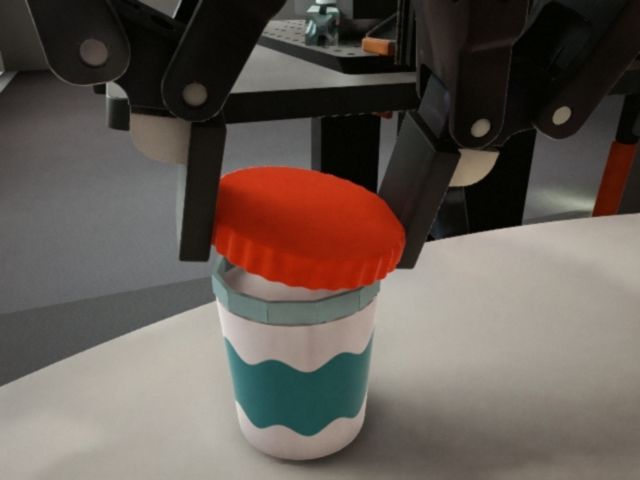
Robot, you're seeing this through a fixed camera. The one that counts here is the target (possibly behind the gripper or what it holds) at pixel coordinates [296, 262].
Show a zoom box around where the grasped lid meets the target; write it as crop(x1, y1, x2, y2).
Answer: crop(70, 50, 440, 420)
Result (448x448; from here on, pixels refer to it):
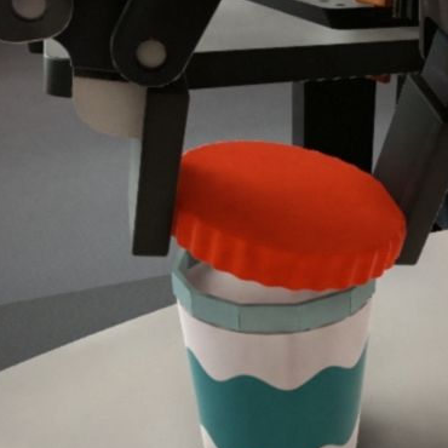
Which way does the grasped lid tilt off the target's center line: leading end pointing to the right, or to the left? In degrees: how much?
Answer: 12° left
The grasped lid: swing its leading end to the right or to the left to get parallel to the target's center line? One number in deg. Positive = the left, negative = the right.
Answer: -12
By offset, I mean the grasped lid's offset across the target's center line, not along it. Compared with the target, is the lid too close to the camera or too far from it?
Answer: Too close
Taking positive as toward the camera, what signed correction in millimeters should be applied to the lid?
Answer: -3.2 mm
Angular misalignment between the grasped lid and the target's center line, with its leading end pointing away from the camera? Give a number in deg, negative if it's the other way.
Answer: +7
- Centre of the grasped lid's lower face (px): [281, 222]
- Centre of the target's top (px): [274, 257]
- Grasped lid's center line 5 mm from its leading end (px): [285, 202]
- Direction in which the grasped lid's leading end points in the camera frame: [-0.20, 0.86, 0.48]
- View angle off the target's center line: 65°
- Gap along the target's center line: 9.8 mm
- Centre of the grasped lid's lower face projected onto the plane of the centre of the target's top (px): [282, 263]
